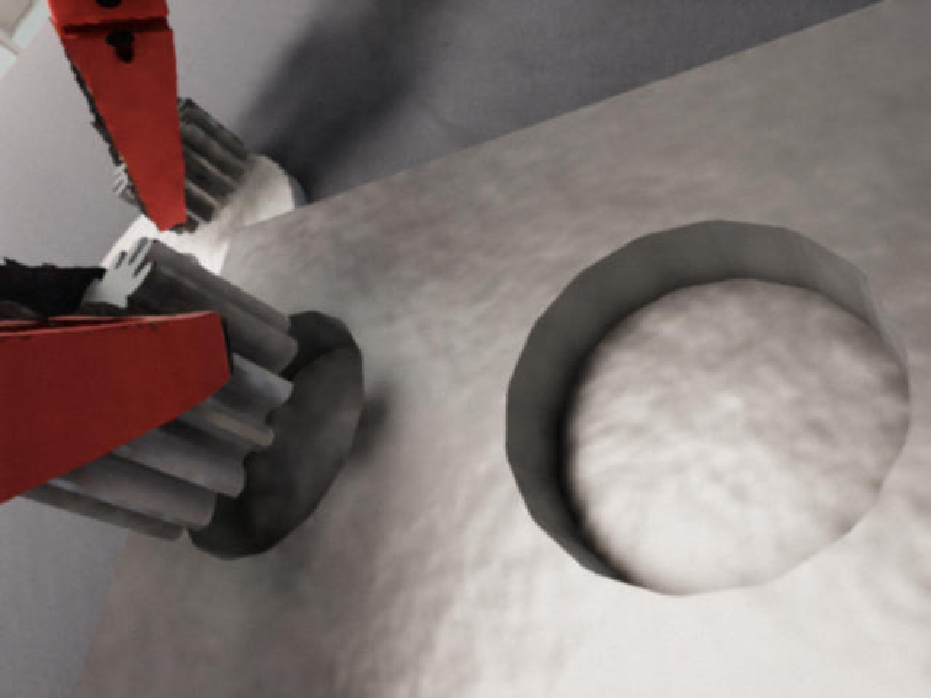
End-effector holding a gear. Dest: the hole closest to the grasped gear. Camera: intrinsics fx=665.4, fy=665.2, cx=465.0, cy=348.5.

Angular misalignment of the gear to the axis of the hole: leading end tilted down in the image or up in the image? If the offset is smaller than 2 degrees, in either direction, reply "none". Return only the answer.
none
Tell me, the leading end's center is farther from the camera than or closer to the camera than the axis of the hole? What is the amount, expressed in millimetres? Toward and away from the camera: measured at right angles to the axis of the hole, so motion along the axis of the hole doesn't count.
Farther, 1.9 mm
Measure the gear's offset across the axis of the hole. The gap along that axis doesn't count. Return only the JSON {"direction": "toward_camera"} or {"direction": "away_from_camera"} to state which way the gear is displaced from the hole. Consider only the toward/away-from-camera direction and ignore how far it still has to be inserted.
{"direction": "away_from_camera"}
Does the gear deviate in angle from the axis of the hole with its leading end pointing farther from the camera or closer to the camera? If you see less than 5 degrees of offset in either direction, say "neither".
Closer
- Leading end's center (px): [220, 419]
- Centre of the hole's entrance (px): [264, 426]
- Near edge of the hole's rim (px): [345, 460]
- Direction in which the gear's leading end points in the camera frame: [0.65, 0.45, 0.61]
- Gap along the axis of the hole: 7.4 mm
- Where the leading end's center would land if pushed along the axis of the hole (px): [253, 433]
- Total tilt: 9.2 degrees
